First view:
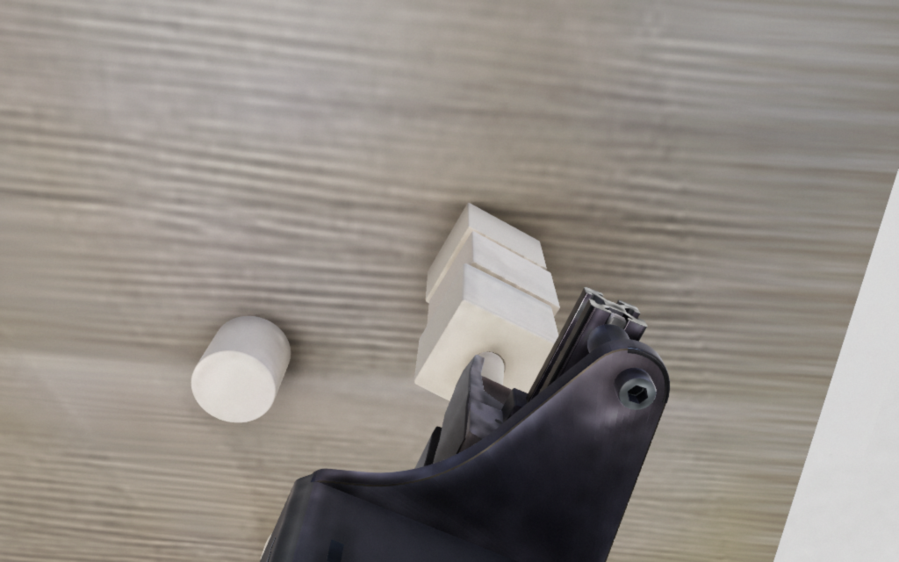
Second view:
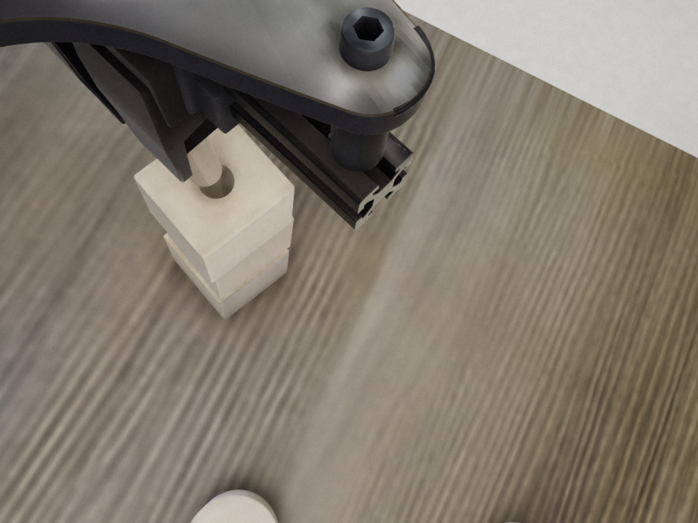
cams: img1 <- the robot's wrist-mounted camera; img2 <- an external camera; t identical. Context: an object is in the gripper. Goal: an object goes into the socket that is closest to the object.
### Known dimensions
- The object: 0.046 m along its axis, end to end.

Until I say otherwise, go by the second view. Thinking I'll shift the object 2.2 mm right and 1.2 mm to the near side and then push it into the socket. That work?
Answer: No. Swing the object's back end 7° right, pivoting on its leading end. Then make that move, and guide it straight in.

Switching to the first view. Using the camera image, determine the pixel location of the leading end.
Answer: x=488, y=366

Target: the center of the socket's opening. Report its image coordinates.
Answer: x=488, y=367

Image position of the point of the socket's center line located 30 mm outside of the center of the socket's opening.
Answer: x=491, y=426

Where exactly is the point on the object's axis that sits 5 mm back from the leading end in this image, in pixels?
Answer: x=487, y=373

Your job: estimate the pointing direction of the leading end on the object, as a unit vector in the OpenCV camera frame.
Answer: [0.09, -0.28, 0.96]

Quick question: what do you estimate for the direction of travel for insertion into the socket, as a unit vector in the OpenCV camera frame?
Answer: [0.01, -0.38, 0.93]

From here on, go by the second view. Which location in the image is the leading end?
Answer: x=205, y=171

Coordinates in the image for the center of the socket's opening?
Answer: x=216, y=181

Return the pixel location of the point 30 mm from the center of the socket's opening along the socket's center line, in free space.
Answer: x=206, y=126

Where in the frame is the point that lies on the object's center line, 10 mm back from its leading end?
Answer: x=196, y=155

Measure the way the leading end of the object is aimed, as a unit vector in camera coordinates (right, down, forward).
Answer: [0.00, 0.24, 0.97]

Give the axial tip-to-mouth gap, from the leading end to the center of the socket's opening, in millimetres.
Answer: 4.3 mm

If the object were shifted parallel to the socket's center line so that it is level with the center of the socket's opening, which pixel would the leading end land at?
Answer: x=206, y=178

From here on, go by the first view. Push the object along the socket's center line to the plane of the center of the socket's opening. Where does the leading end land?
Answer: x=487, y=359
